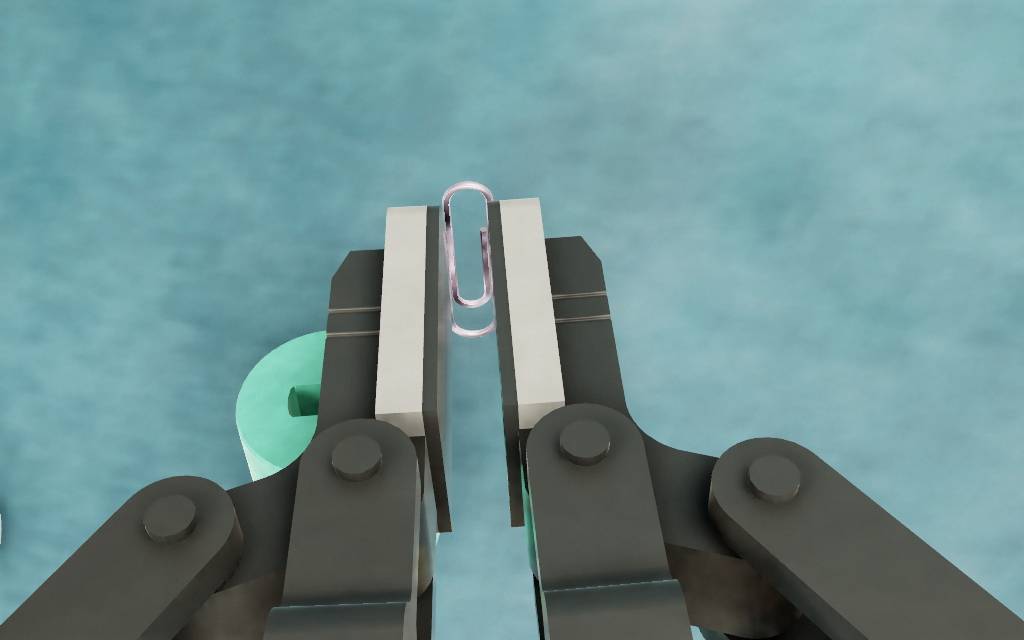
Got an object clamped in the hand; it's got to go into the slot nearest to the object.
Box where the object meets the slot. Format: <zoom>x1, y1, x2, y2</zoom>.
<zoom>170, 10, 800, 640</zoom>
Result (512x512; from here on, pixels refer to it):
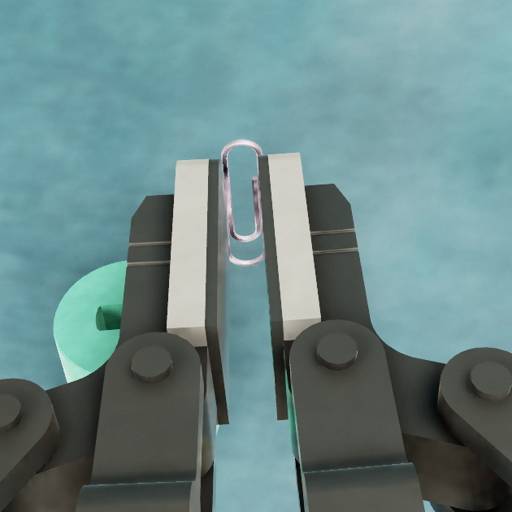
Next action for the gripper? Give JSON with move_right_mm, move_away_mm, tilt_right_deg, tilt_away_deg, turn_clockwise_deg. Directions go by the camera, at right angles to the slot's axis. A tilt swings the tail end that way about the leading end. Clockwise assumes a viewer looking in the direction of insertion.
{"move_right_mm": -21.5, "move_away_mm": -3.5, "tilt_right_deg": 1, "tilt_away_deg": 0, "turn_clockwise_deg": -1}
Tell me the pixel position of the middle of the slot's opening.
(131, 315)
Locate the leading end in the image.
(248, 265)
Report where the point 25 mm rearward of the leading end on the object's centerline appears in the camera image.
(239, 159)
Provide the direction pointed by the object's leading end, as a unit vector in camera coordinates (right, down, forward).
[0.04, 0.68, 0.73]
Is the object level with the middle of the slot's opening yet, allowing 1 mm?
no
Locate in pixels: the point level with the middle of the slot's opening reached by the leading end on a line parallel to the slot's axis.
(249, 285)
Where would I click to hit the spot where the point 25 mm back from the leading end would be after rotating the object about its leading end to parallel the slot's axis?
(241, 158)
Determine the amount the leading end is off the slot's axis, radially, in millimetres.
21.8 mm
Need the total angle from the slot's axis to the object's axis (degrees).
1°
